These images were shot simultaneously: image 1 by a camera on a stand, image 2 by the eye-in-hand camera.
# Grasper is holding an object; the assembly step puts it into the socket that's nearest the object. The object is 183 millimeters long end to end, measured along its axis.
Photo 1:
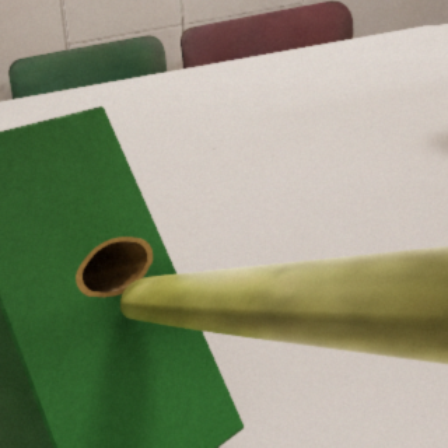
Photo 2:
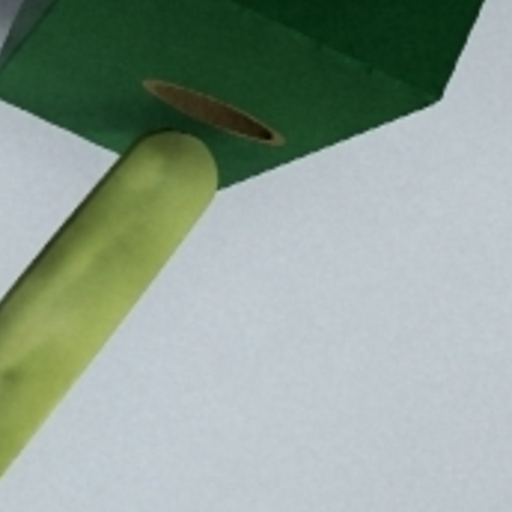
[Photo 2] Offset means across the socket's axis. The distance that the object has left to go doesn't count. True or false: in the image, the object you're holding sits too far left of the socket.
True
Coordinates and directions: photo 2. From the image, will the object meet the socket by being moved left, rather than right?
No
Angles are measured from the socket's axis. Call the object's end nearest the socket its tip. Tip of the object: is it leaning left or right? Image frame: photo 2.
Right.
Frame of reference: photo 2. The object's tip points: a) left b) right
b
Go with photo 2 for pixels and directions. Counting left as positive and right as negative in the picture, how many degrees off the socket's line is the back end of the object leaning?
13°
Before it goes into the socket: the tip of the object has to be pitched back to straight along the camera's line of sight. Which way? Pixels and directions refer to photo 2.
Toward the lens
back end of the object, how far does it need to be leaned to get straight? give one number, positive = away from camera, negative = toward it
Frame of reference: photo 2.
+5°
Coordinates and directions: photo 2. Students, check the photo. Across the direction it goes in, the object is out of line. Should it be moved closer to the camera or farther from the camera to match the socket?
Closer
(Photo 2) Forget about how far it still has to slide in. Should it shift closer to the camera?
Yes
